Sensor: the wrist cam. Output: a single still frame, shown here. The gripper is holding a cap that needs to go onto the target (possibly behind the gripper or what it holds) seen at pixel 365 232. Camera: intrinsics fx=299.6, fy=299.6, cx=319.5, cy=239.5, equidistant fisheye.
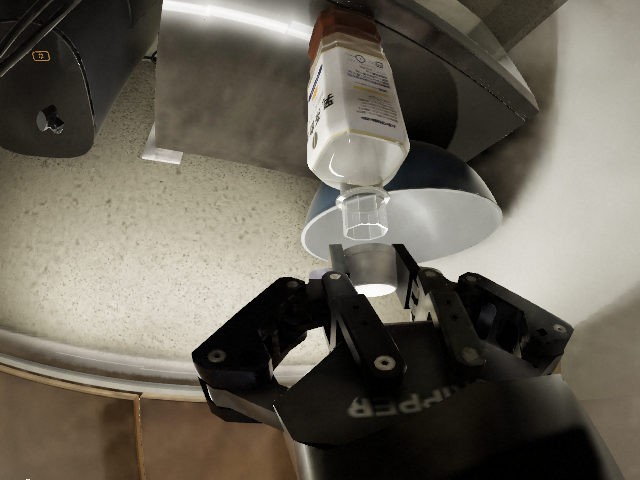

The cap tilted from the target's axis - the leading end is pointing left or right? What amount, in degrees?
left, 0.3°
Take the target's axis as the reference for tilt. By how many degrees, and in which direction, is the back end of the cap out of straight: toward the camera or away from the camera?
3.8°, toward the camera
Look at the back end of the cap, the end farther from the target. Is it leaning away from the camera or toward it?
Toward it
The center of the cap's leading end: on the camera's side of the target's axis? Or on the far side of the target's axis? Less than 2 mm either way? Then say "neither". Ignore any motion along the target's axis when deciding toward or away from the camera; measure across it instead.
neither
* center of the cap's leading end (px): (367, 253)
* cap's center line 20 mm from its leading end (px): (370, 288)
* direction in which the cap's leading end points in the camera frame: [-0.01, -0.91, 0.42]
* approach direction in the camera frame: [-0.02, -0.93, 0.36]
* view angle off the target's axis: 68.2°
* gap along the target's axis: 13.0 mm
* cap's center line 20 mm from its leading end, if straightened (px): (369, 288)
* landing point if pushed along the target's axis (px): (365, 232)
